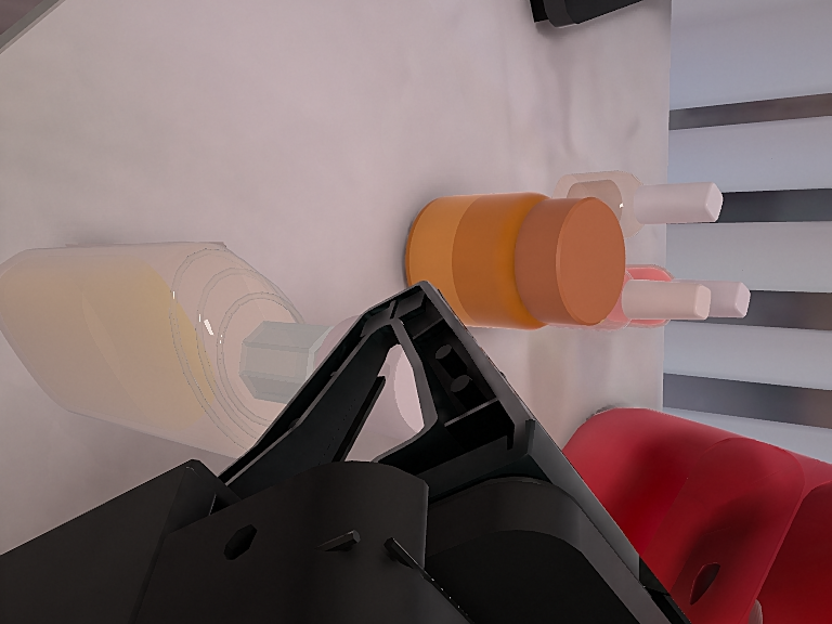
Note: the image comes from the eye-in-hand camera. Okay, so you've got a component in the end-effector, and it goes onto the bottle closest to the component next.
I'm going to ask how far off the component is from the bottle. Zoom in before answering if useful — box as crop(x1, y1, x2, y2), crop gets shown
crop(250, 290, 470, 510)
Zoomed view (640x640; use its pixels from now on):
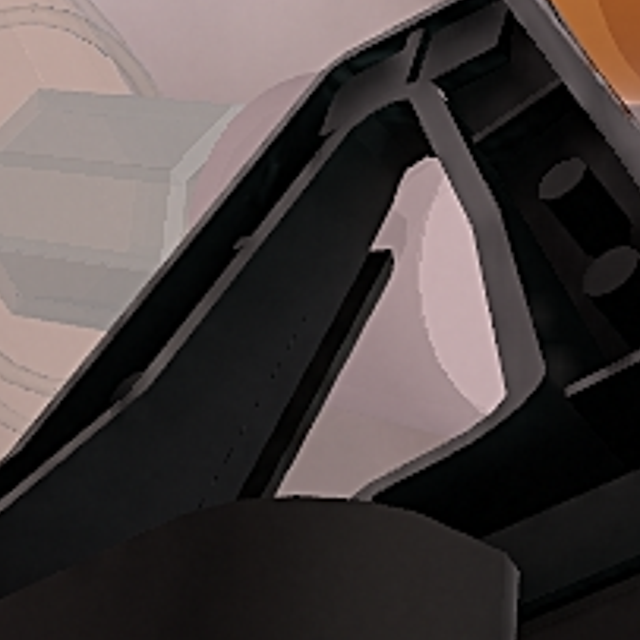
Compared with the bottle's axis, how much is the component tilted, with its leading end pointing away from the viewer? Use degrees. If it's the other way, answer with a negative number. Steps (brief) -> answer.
Leading end at [329, 235]
10 mm back along its center line: [421, 247]
If it were straight, that would be at [443, 249]
The difference has a component of 20.2 px toward the viewer
At about 11.2 px/mm, that's 20.2 / 11.2 = 1.8 mm
Its rear end leans asin(1.8 / 10) = 10° that way, so its leading end points away from the viewer
=> 10
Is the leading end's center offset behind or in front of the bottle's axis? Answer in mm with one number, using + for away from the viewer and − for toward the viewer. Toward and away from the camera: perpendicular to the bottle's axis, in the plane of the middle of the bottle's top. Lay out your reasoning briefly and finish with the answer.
Leading end at [329, 235], bottle at [256, 228]
Gap along the axis ≈ 4.2 mm
Pushed straight on, it lands at [284, 229]
Its miss has a component of 27.9 px away from the viewer
Scale that way ≈ 11.3 px/mm
Offset = 27.9 / 11.3 = 2.5 mm
=> 2.5
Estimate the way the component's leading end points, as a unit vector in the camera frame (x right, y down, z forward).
[-0.61, -0.02, 0.80]
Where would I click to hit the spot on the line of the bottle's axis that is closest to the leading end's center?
[301, 234]
